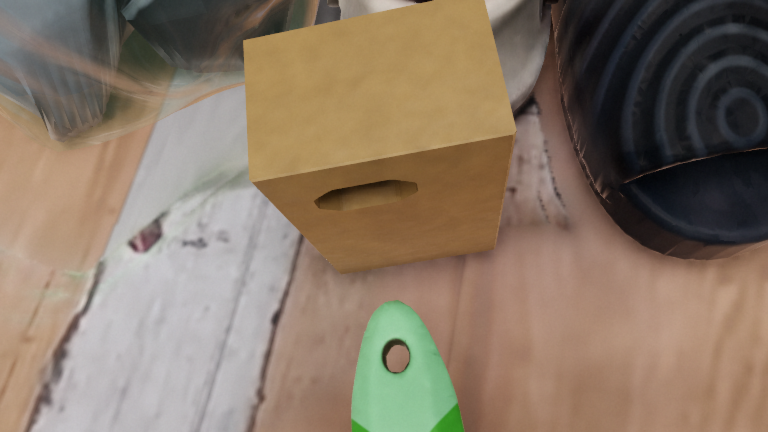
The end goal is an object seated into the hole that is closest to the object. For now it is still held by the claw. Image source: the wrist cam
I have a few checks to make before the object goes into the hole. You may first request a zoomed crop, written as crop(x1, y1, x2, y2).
crop(200, 72, 560, 432)
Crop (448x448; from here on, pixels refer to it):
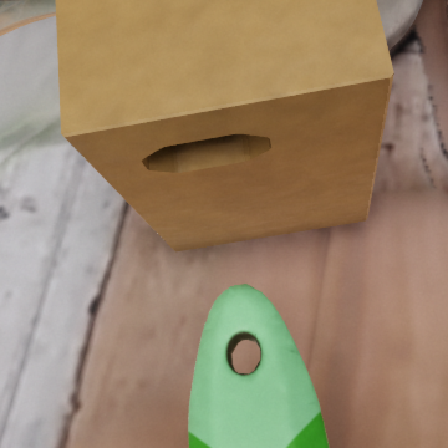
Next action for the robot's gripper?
Swing the object's back end 9 deg away from the camera, pivoting on its leading end. Shift the object 3.1 mm left and 3.3 mm towards the camera. Then guide it straight in.
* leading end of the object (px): [238, 287]
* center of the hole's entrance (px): [207, 154]
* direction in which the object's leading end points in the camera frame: [-0.11, -0.87, 0.49]
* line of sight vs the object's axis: 70 deg
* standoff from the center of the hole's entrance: 30.7 mm
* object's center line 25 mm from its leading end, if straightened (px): [254, 407]
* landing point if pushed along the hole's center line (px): [221, 158]
